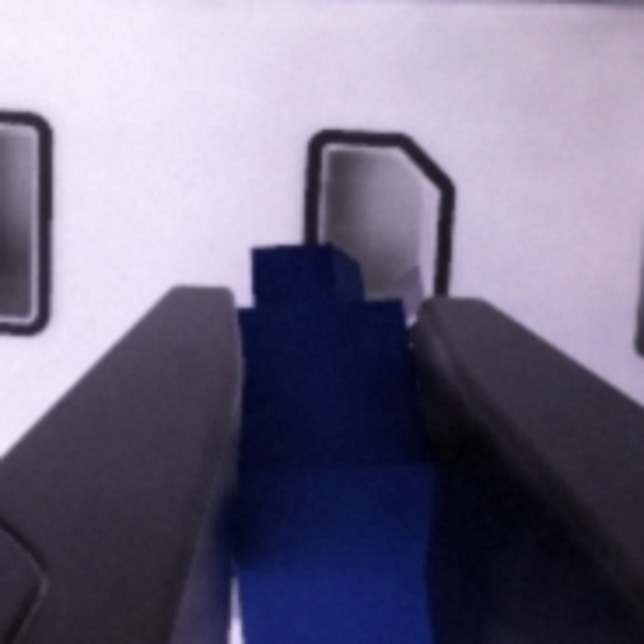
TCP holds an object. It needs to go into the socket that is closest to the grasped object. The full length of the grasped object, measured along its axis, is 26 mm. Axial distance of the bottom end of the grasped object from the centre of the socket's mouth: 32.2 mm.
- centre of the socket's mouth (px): (376, 246)
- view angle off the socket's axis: 20°
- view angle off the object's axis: 38°
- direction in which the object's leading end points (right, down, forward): [0.06, -0.44, 0.89]
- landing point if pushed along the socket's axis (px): (310, 202)
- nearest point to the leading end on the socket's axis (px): (393, 389)

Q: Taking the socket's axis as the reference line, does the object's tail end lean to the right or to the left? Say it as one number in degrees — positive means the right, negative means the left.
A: +3

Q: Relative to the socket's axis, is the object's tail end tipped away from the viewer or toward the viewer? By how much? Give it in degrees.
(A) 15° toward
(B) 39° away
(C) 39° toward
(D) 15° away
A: D

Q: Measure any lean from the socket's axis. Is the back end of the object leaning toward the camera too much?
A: No

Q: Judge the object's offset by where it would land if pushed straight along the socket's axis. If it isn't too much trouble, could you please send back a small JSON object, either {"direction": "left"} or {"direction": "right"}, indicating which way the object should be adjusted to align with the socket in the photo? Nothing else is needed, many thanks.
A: {"direction": "right"}

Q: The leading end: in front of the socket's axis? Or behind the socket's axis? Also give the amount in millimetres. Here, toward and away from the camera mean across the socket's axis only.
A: 4.6 mm in front
